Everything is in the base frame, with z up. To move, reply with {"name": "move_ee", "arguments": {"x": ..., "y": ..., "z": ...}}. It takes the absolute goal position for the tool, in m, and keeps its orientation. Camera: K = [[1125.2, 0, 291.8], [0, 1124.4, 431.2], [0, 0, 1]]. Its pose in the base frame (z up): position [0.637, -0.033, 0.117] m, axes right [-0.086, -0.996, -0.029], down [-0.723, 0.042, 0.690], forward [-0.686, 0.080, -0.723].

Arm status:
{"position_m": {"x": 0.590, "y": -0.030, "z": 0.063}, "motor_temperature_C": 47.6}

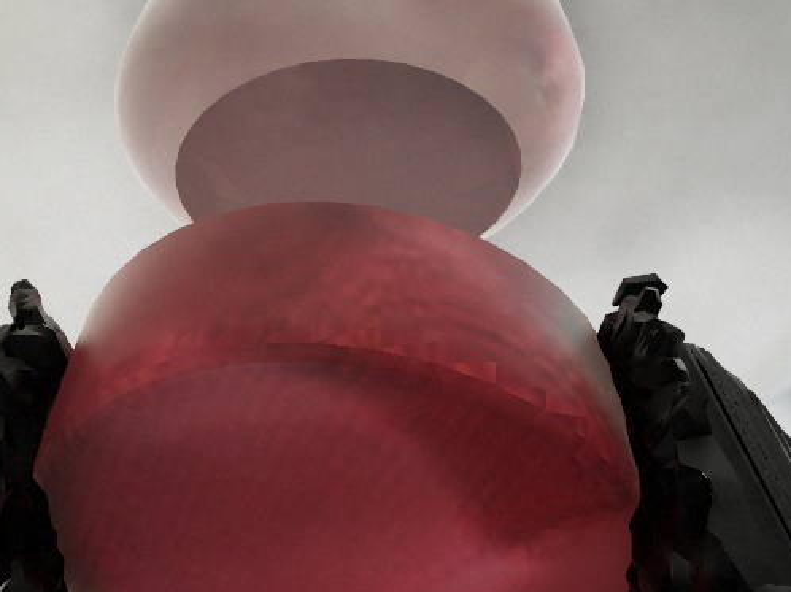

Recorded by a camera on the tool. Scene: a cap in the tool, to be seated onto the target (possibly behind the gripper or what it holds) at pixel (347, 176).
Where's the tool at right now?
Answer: {"x": 0.590, "y": -0.030, "z": 0.063}
